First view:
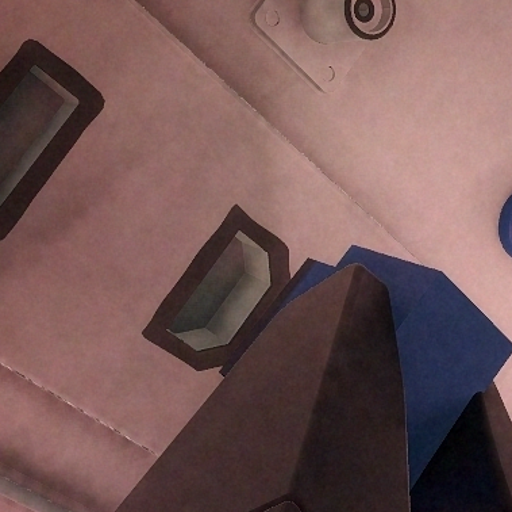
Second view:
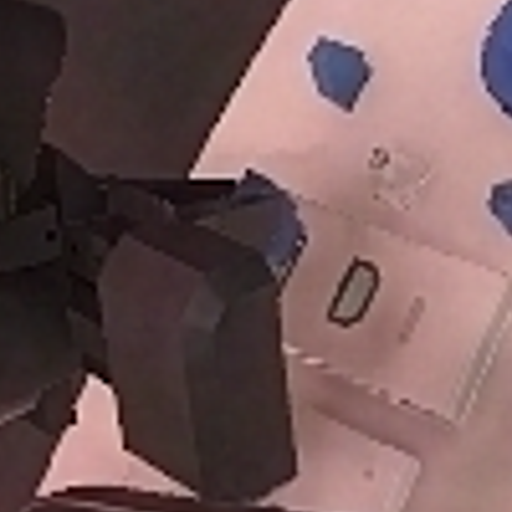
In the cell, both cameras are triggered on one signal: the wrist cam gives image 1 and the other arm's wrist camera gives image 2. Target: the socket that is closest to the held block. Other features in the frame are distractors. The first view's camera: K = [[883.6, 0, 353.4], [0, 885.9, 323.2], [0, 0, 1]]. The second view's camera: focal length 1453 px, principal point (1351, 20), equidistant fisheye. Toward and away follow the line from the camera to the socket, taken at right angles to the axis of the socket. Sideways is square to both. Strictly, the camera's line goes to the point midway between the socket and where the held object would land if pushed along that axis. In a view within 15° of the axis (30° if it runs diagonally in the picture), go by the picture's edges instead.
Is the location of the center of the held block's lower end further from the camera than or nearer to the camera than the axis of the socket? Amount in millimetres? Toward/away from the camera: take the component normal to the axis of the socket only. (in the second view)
6 mm further
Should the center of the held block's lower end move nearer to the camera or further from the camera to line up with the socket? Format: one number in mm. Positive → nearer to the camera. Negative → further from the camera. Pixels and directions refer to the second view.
6
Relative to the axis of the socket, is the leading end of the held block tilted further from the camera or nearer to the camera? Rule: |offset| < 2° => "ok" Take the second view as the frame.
ok
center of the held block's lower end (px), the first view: (287, 334)
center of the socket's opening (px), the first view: (227, 297)
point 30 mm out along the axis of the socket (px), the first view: (315, 348)
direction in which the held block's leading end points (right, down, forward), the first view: [-0.49, -0.21, 0.85]
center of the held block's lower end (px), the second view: (288, 245)
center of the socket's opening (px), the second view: (355, 293)
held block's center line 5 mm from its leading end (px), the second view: (279, 237)
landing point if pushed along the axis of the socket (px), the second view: (341, 290)
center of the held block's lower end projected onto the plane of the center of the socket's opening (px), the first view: (194, 279)
